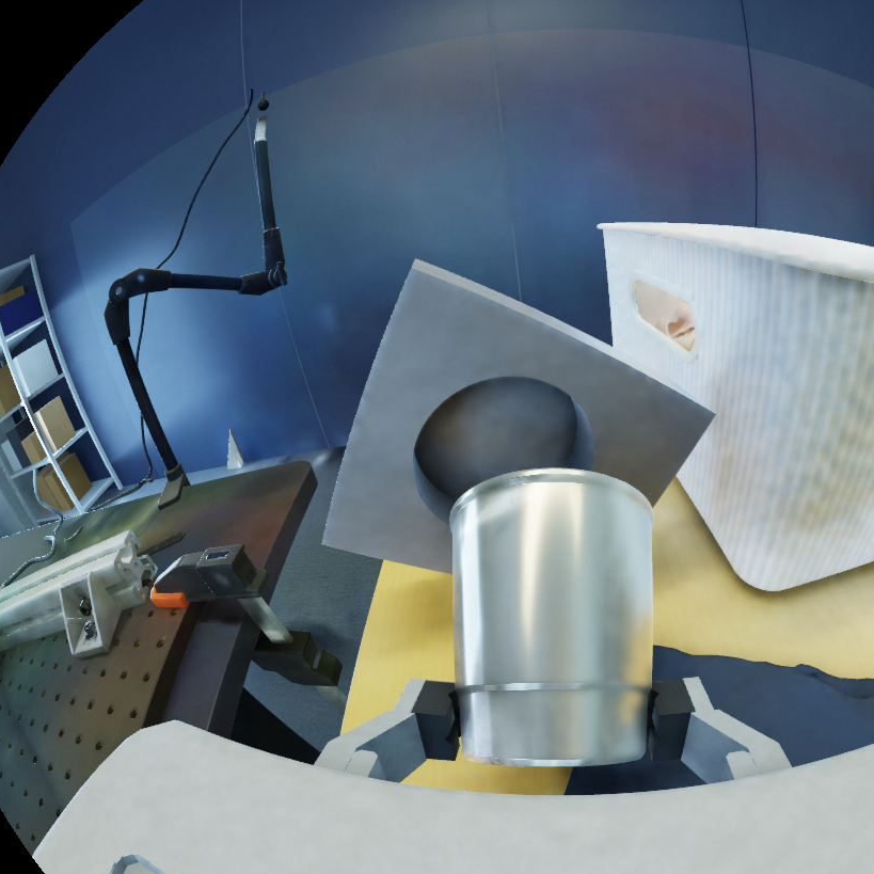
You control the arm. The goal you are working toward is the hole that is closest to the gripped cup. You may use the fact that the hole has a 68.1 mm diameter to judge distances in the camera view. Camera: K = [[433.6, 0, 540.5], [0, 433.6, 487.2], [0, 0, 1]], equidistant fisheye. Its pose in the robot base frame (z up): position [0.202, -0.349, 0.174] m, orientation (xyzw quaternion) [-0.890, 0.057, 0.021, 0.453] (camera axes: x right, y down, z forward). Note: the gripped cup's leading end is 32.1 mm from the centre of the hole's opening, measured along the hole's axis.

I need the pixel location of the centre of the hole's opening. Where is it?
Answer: (506, 464)

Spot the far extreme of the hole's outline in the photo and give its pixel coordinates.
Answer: (532, 529)

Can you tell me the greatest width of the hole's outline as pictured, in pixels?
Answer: 185

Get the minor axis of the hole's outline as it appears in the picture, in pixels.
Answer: 156

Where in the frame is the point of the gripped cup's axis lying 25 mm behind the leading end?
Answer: (552, 601)

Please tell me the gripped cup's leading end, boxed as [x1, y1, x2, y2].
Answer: [450, 466, 653, 565]

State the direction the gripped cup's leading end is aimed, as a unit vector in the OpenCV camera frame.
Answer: [0.00, -0.84, 0.55]

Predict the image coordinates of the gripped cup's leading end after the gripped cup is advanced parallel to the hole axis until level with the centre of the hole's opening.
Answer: (529, 472)

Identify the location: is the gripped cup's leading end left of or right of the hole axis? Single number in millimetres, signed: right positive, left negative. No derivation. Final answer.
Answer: 7.0

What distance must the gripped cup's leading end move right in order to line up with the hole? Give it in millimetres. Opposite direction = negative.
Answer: -7.0

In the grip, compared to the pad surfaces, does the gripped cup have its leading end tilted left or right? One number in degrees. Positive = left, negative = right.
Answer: 1

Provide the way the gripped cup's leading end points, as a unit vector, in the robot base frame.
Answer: [0.11, 0.93, 0.35]

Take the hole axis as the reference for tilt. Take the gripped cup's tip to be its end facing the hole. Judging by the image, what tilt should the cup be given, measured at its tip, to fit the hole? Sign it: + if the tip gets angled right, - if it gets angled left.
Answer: -18°

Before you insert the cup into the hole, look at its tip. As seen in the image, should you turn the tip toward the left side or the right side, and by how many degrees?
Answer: The left side, 18 degrees

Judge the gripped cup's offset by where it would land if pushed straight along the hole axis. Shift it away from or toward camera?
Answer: Toward

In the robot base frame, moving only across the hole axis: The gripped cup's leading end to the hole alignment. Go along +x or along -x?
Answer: -x

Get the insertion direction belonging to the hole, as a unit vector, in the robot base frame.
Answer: [-0.16, 0.99, 0.00]

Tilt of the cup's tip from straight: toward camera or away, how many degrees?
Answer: Toward, 18°
